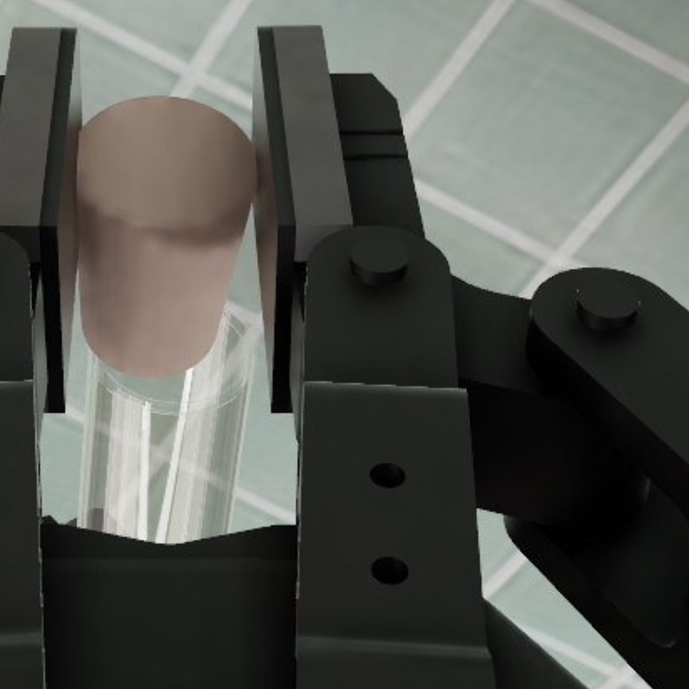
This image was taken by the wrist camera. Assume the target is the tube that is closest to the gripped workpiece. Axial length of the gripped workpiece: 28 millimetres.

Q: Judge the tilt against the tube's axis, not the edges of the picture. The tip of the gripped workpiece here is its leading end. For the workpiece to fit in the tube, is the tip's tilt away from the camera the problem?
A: Yes
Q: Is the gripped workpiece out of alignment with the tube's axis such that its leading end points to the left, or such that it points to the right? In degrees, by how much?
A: 0°
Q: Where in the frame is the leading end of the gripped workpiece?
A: [149, 326]
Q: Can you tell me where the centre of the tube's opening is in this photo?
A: [172, 346]
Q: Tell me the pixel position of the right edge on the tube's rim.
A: [246, 353]
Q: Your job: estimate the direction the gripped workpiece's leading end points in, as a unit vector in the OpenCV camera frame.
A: [-0.04, 0.70, 0.71]
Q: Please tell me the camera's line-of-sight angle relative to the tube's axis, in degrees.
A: 45°
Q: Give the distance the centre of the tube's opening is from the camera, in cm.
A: 22.6 cm
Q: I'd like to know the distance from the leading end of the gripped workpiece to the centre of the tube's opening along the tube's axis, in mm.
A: 2.4 mm
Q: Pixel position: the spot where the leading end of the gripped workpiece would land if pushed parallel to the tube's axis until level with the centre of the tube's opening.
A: [147, 341]
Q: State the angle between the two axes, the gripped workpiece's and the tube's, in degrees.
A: 7°
